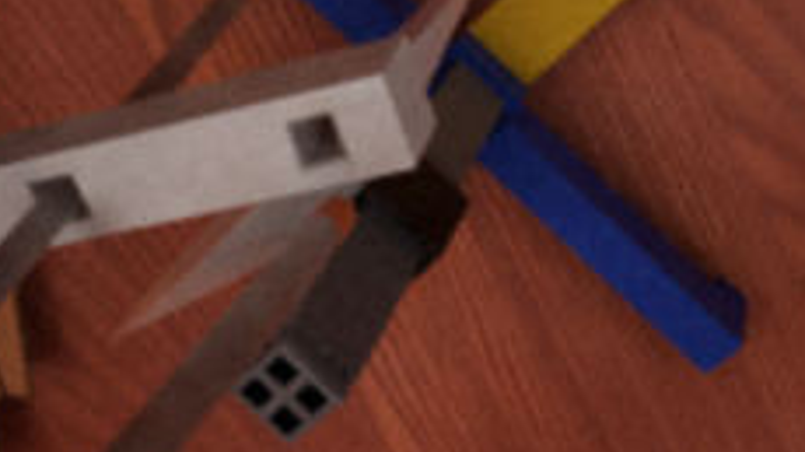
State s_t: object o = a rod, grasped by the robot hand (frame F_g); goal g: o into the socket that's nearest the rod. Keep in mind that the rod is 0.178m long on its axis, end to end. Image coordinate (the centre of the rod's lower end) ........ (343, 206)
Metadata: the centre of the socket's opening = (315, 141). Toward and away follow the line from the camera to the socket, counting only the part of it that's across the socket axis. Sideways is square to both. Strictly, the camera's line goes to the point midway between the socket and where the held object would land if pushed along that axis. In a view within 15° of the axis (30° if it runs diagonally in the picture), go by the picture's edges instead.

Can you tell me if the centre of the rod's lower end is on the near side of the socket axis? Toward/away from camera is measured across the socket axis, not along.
no
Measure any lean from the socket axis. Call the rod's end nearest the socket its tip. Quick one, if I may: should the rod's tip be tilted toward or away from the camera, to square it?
Toward
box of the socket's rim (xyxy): [285, 114, 345, 167]
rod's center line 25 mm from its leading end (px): (300, 259)
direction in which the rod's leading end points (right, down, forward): [0.25, -0.28, 0.93]
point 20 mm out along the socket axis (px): (272, 208)
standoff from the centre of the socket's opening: 2.5 mm
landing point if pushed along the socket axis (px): (347, 198)
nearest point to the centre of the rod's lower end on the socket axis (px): (310, 149)
